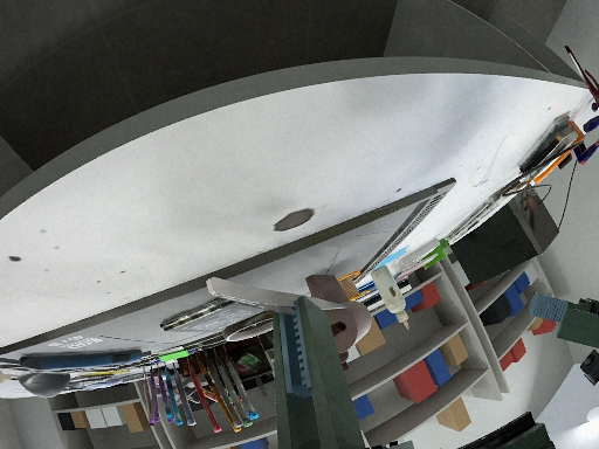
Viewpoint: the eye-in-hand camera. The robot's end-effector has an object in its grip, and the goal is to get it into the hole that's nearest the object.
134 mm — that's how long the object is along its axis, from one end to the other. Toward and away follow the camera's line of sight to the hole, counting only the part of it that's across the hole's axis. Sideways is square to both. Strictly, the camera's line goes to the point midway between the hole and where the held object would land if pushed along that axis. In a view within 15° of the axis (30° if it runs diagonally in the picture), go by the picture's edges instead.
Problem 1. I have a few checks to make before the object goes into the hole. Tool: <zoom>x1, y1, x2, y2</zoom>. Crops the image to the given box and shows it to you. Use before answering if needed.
<zoom>270, 260, 390, 380</zoom>
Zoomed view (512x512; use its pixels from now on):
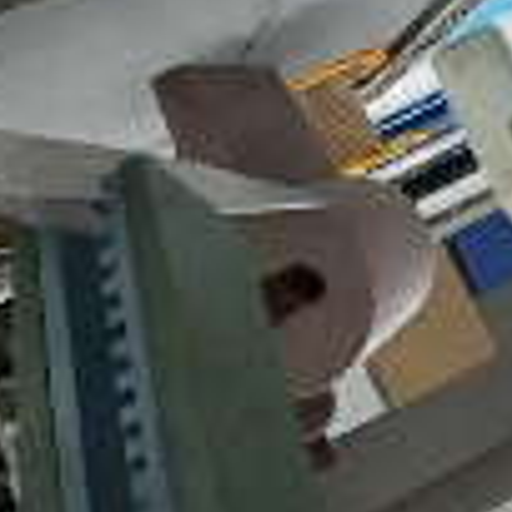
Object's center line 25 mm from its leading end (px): (240, 219)
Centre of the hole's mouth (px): (272, 301)
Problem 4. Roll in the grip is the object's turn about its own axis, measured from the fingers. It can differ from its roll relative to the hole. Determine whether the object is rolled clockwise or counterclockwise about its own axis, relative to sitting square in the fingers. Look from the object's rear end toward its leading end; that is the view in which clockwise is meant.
Counterclockwise
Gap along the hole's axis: 4.3 mm
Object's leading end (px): (289, 227)
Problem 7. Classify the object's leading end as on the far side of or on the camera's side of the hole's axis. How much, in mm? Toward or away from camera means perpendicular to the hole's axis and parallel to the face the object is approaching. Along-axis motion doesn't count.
11.2 mm to the camera's side
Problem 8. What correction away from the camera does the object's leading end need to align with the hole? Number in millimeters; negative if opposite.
11.2
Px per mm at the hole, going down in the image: 5.1
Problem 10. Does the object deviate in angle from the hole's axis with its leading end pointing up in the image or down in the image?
Down
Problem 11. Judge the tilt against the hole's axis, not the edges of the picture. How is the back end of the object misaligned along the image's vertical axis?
Tilted up
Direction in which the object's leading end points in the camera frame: [0.45, 0.36, 0.81]
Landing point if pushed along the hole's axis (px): (297, 224)
